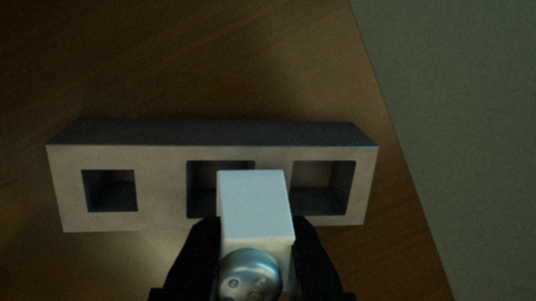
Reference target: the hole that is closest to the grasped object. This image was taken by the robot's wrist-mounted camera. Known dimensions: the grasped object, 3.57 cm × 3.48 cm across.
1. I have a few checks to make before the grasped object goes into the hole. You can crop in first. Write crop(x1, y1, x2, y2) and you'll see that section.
crop(130, 71, 360, 301)
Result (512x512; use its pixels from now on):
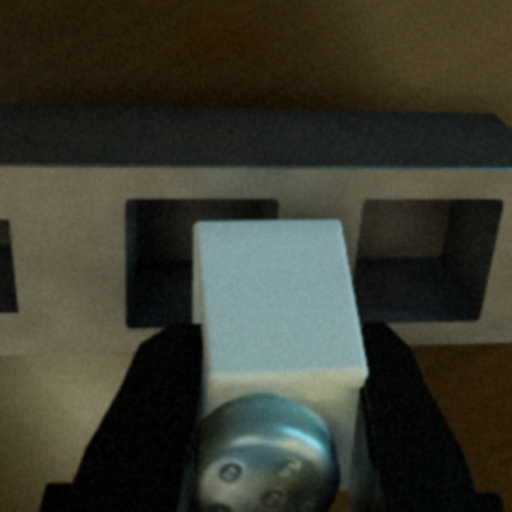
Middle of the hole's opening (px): x=200, y=265
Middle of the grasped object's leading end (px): x=264, y=281
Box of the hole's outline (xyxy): [121, 198, 278, 328]
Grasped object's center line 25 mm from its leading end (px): x=270, y=342
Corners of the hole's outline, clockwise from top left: x=121, y=198, x=278, y=198, x=272, y=325, x=126, y=328
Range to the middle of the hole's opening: 18.6 cm
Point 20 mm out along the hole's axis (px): x=200, y=311
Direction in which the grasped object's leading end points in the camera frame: [-0.10, -0.40, 0.91]
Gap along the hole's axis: 1 mm
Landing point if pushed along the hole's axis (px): x=264, y=279
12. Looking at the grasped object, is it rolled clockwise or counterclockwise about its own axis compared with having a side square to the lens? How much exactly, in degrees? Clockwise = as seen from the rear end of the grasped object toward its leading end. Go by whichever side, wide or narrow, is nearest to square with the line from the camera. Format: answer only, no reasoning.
Clockwise, 6 degrees
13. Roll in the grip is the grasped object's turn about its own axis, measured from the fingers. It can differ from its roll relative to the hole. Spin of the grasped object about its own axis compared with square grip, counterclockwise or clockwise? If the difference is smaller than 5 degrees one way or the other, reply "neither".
neither
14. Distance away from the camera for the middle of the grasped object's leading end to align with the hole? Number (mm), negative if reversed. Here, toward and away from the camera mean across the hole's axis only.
-6
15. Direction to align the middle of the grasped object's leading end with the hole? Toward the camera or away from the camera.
Toward
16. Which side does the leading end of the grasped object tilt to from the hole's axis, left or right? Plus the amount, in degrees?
Right, 1 degree
